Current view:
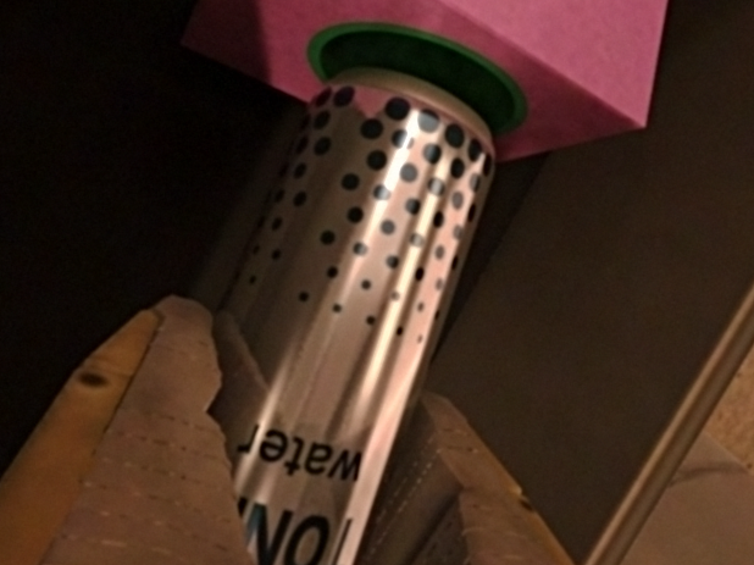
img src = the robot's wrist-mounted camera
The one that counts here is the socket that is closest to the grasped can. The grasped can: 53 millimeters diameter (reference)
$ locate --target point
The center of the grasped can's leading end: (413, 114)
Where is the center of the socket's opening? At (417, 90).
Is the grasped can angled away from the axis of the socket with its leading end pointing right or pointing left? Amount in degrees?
right, 5.4 degrees

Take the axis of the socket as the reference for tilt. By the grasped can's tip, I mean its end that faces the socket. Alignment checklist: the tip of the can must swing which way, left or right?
left

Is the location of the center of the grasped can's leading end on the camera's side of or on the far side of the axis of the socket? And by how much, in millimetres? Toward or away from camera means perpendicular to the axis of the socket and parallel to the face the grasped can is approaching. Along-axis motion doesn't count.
0 mm

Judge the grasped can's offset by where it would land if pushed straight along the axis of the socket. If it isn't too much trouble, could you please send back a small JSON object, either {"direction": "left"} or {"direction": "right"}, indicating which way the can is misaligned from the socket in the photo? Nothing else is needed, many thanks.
{"direction": "right"}

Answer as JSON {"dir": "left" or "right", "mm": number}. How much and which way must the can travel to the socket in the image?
{"dir": "left", "mm": 1}
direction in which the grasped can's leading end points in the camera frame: [0.32, -0.92, 0.24]
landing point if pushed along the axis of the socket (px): (420, 90)
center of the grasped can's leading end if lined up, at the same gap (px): (411, 114)
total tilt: 5.4 degrees
